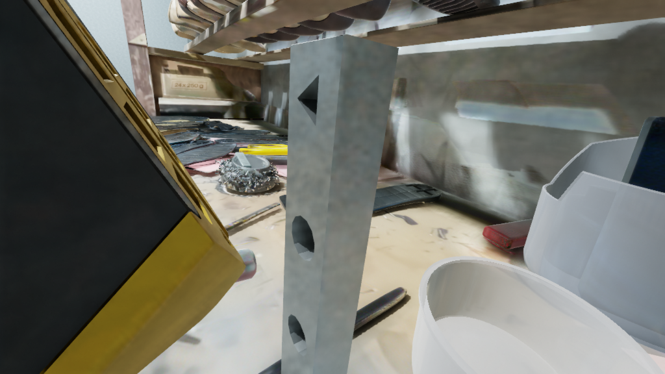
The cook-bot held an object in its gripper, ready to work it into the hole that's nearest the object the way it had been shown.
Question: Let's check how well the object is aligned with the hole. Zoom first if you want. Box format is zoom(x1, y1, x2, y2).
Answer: zoom(230, 190, 350, 310)
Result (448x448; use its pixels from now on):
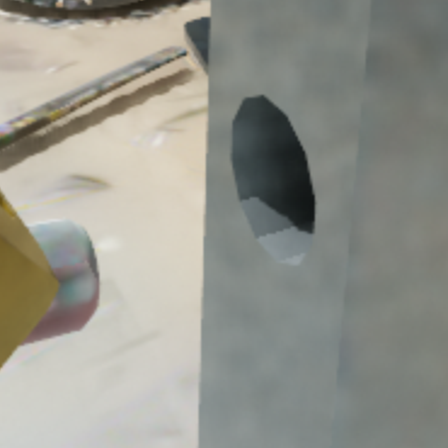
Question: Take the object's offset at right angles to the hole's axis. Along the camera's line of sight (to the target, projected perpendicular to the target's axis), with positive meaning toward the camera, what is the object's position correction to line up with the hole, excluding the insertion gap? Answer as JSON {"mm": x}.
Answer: {"mm": 2.6}
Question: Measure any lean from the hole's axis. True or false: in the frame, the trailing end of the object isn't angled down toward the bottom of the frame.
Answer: True
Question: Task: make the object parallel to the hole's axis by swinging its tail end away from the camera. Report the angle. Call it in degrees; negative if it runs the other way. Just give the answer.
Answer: 3
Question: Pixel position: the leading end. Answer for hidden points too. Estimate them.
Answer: (83, 270)
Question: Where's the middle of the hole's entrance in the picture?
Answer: (270, 179)
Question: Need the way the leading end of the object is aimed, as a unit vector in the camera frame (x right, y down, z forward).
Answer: [0.80, -0.05, 0.60]
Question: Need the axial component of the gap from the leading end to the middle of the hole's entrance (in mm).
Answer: 15.5 mm
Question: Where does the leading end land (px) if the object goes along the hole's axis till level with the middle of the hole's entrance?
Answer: (265, 215)
